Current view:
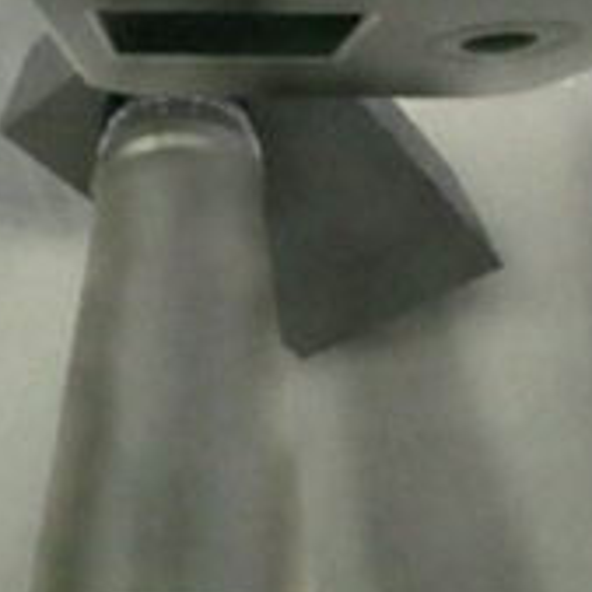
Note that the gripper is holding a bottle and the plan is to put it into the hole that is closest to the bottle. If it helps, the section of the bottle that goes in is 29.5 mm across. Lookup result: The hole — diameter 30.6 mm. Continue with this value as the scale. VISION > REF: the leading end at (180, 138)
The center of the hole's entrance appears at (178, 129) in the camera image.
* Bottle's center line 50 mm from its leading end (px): (175, 437)
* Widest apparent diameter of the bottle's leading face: 145 px
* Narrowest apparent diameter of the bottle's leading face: 102 px
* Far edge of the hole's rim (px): (178, 187)
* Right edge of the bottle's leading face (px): (252, 139)
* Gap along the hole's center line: 3 mm
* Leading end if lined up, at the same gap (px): (178, 139)
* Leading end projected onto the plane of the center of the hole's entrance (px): (180, 128)
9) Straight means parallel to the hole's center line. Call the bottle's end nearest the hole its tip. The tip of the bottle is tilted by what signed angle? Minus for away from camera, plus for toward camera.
+5.6°
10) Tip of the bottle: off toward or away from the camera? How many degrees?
Toward, 5.6°
